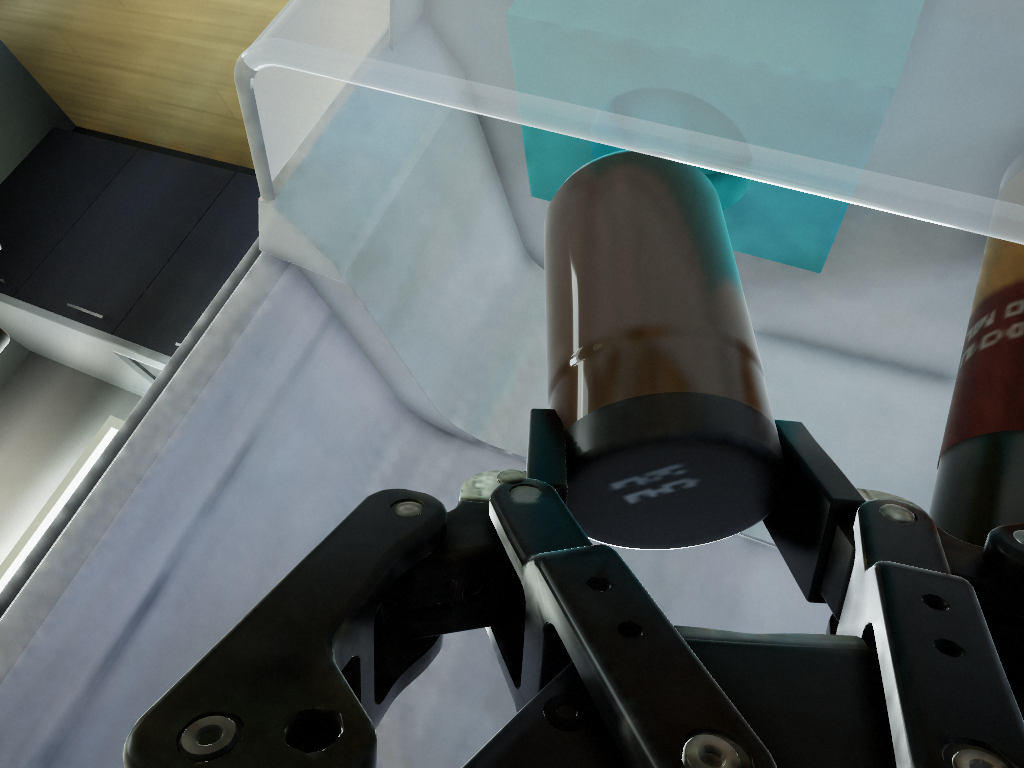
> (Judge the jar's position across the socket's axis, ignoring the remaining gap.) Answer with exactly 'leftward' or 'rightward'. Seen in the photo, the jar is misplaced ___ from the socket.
leftward

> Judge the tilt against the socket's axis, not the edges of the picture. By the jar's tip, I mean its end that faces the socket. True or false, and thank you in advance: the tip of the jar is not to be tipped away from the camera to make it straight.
True

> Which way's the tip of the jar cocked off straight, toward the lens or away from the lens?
Away

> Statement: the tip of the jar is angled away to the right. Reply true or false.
false
